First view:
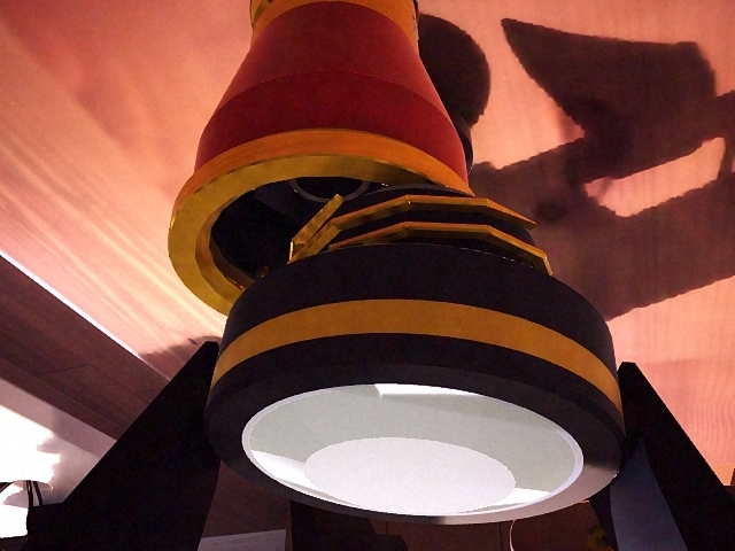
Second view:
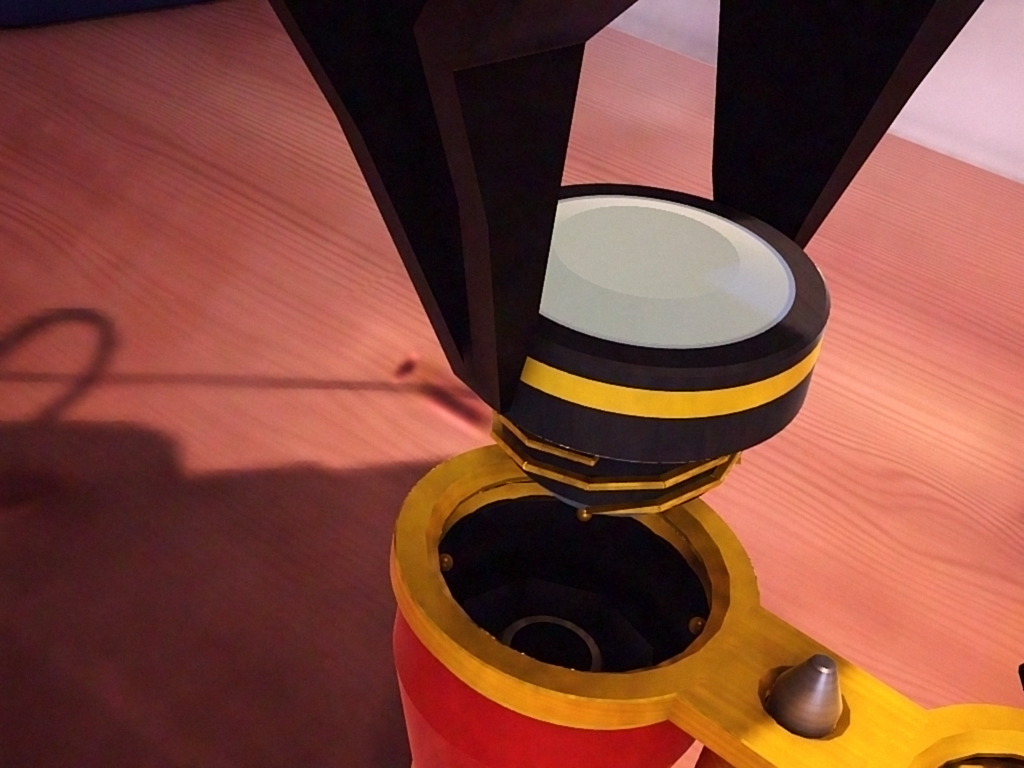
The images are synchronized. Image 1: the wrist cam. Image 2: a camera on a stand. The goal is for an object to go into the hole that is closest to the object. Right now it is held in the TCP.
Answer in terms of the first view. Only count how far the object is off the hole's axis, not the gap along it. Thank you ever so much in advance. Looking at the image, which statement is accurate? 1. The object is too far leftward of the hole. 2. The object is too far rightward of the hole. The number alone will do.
2
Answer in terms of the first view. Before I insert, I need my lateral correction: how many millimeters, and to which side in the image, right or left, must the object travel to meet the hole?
15.0 mm, left
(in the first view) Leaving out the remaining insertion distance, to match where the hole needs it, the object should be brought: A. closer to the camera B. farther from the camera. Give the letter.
B
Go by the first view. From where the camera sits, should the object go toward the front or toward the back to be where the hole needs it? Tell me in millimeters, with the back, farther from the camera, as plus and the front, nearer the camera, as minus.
+11.5 mm
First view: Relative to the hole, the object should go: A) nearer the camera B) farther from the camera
B
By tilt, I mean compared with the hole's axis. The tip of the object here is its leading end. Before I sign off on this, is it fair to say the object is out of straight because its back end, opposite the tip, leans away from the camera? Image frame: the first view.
No
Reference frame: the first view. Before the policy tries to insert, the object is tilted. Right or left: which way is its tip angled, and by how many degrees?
Right, 6 degrees
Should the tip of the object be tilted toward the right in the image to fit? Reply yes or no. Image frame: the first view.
no
